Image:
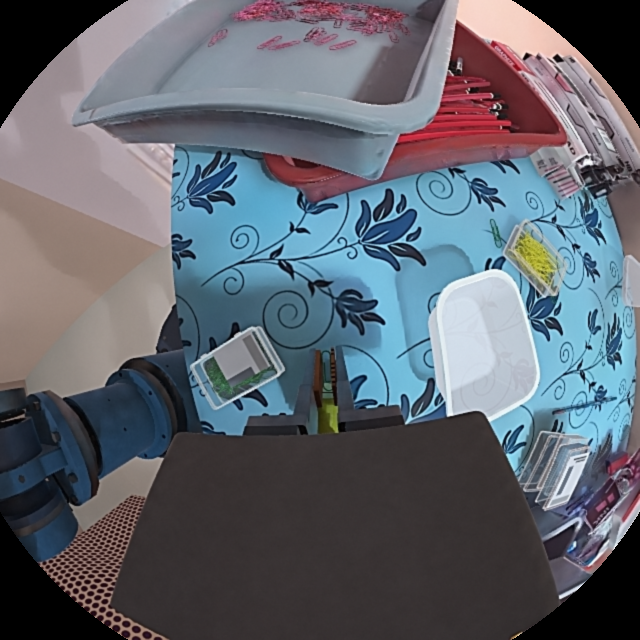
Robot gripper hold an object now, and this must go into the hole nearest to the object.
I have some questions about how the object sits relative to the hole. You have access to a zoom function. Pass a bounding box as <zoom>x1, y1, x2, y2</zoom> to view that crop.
<zoom>280, 330, 380, 430</zoom>
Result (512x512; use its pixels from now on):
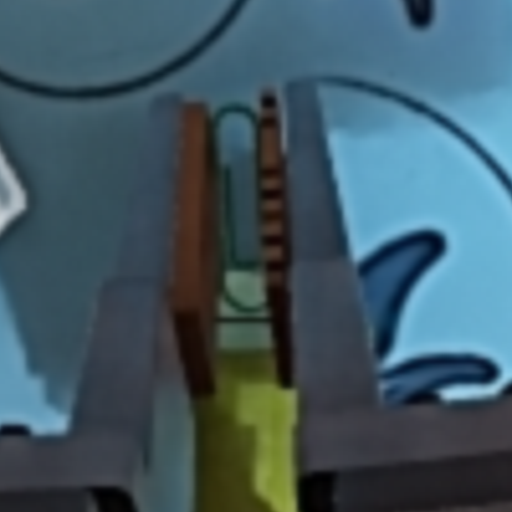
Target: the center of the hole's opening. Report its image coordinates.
[237, 320]
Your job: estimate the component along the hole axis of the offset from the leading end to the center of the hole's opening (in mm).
1.4
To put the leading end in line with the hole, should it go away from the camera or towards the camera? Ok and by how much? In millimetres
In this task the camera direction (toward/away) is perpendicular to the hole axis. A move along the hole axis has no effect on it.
Can't tell exactly from this view: probably between 1.0 mm towards and 10.0 mm away. I'd look again from closer, or from another side.
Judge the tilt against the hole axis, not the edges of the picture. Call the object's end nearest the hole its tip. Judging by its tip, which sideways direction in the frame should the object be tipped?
Left
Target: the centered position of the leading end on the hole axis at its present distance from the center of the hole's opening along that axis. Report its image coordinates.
[237, 310]
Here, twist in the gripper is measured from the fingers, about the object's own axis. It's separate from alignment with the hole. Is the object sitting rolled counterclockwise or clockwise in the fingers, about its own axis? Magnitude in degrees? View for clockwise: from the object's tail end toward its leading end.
Unclear from this view: probably between 29 deg clockwise and 11 deg counterclockwise. A closer look or another angle would help.
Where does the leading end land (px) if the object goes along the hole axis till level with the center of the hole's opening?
[250, 324]
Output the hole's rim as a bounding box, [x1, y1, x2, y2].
[202, 317, 272, 322]
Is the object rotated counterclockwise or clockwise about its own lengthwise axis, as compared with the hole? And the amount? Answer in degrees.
Can't tell exactly from this view: probably between 22 deg clockwise and 17 deg counterclockwise. A closer look or another angle would help.
